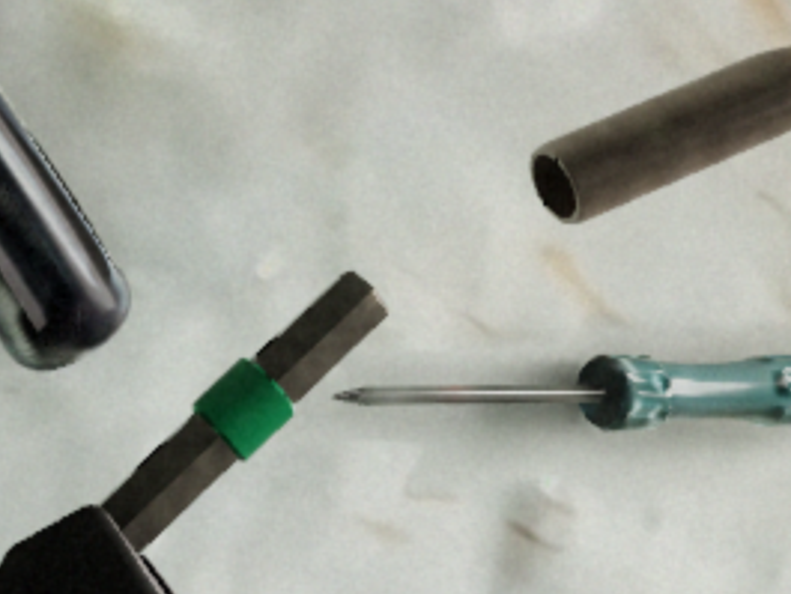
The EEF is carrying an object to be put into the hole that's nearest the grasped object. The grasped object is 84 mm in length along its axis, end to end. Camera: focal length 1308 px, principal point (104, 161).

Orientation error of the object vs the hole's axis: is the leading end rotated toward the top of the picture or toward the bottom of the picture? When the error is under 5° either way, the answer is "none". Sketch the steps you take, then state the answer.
Leading end at (367, 290)
30 mm back along its center line: (208, 442)
If it were straight, that would be at (167, 377)
The difference has a component of 76.9 px toward the bottom of the picture
At about 7.69 px/mm, that's 76.9 / 7.69 = 10.0 mm
Its tail end leans asin(10.0 / 30) = 19° that way, so its leading end points toward the top of the picture
So: Up

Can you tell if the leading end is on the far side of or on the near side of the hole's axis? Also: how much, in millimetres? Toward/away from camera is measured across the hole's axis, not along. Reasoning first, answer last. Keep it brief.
Leading end at (367, 290), hole at (554, 186)
Gap along the axis ≈ 31.5 mm
Pushed straight in, it lands at (565, 204)
Its miss has a component of 2.6 px to the near side
Scale that way ≈ 3.35 px/mm
Offset = 2.6 / 3.35 = 0.8 mm
So: 0.8 mm to the near side

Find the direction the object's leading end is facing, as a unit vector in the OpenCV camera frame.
[0.74, -0.66, 0.15]

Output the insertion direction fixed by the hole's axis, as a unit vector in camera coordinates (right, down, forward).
[0.92, -0.36, 0.17]
